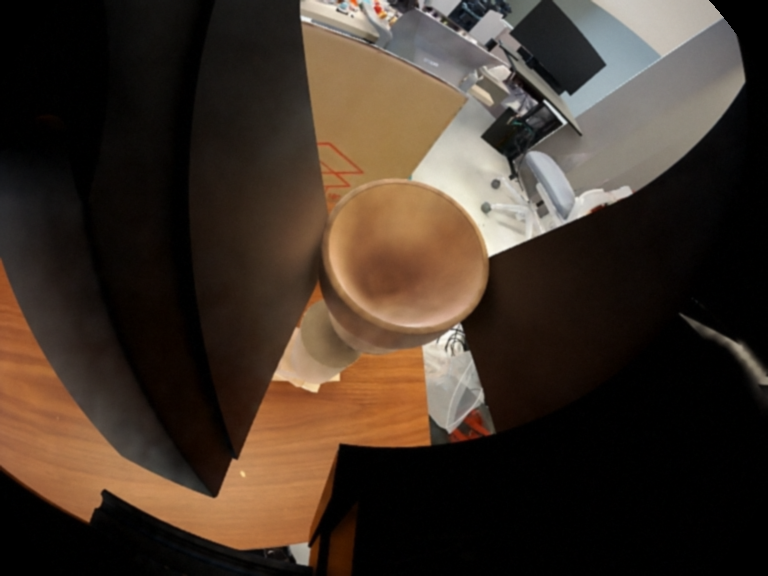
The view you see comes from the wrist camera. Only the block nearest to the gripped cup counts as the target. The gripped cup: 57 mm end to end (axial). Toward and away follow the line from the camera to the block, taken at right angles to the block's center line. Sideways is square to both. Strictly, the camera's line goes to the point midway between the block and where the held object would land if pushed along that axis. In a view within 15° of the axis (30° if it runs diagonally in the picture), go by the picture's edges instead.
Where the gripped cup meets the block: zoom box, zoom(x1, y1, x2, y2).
zoom(260, 110, 560, 410)
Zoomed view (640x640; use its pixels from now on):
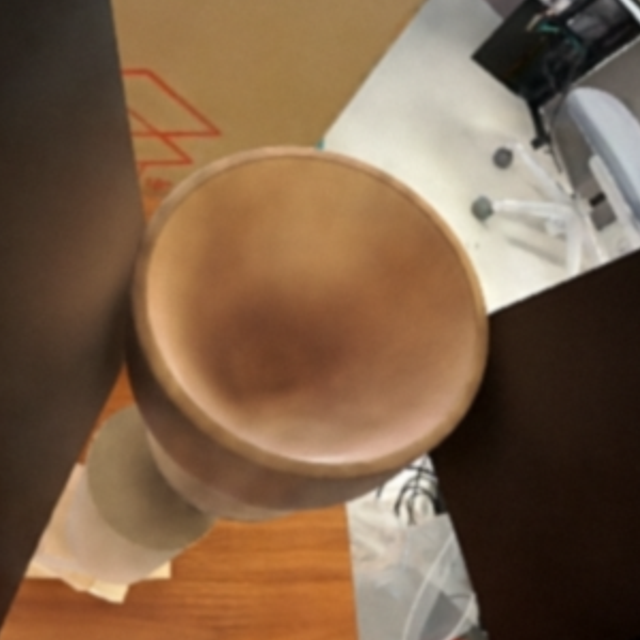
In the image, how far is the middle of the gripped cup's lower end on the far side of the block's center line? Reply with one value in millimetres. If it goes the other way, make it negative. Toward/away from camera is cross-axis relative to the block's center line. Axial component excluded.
+17
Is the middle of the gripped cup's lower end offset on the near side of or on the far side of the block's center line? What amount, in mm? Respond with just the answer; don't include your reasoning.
far side, 17 mm
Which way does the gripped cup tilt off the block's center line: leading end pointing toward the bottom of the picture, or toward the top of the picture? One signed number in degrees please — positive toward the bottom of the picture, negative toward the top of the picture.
+9.3
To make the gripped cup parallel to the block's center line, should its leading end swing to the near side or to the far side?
near side
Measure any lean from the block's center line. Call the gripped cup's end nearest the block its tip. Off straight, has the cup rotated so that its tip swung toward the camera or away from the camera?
Away from the camera
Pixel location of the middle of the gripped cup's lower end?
x=247, y=422
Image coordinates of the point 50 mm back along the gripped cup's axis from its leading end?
x=308, y=317
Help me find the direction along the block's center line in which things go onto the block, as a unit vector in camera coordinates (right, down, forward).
[-0.50, 0.31, 0.81]
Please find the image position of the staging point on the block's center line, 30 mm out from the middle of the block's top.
x=226, y=441
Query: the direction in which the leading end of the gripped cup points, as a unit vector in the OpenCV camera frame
[-0.19, 0.33, 0.92]
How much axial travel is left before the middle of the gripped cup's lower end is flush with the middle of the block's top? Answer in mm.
12 mm
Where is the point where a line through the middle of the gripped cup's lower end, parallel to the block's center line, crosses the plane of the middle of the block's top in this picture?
x=221, y=435
